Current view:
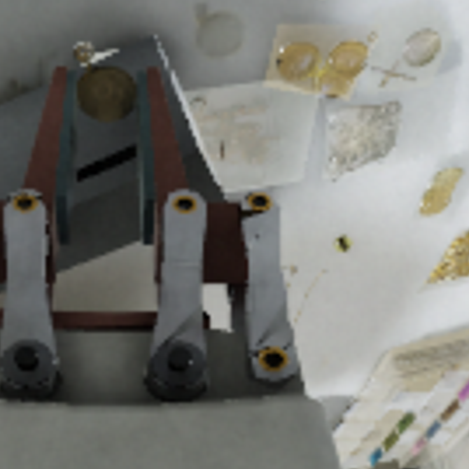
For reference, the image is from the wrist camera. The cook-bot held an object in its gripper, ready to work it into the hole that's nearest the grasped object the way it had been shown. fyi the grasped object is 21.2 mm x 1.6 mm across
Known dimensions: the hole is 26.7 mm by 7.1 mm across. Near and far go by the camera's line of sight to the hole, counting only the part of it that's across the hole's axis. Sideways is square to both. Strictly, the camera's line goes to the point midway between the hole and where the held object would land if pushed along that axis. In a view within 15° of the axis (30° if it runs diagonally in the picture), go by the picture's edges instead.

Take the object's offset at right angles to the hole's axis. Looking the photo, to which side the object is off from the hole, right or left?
Right
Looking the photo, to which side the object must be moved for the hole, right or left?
Left
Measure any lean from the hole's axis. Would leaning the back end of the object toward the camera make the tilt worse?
No
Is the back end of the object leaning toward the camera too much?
No
